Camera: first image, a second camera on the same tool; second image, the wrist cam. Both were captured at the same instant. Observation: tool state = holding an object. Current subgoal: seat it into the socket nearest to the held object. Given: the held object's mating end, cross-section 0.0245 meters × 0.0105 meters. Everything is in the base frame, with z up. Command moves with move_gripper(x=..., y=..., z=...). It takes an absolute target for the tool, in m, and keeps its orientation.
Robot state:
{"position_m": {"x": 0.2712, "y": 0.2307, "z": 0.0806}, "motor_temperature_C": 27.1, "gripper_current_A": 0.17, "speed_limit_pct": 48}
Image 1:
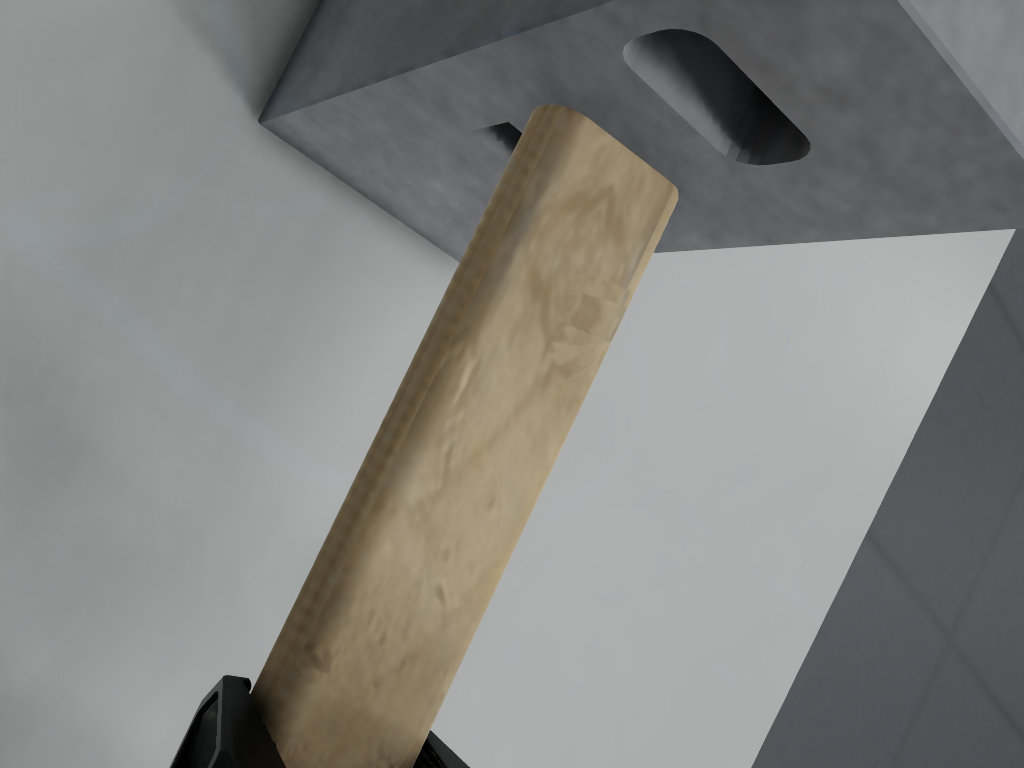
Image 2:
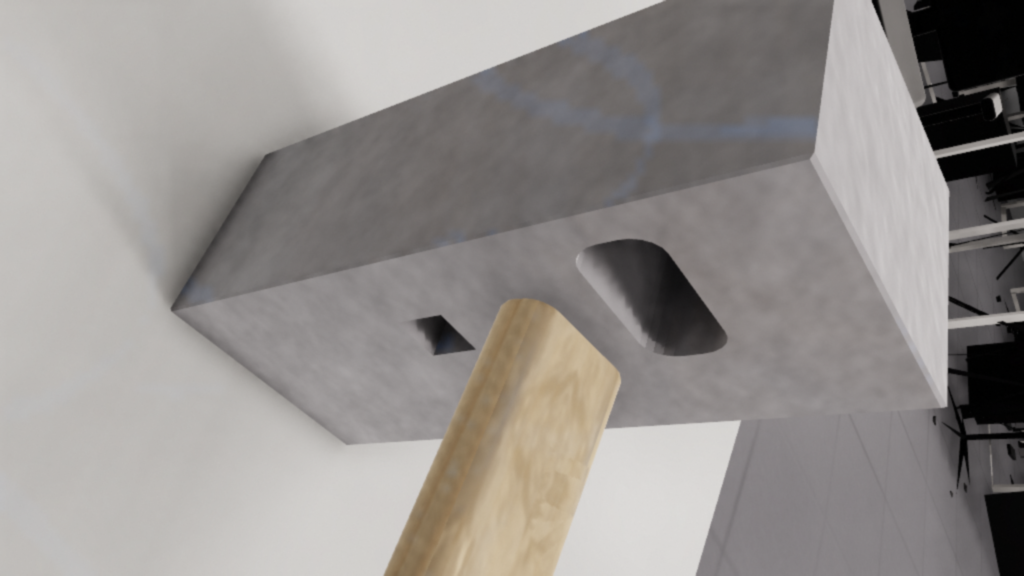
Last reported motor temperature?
27.1 C
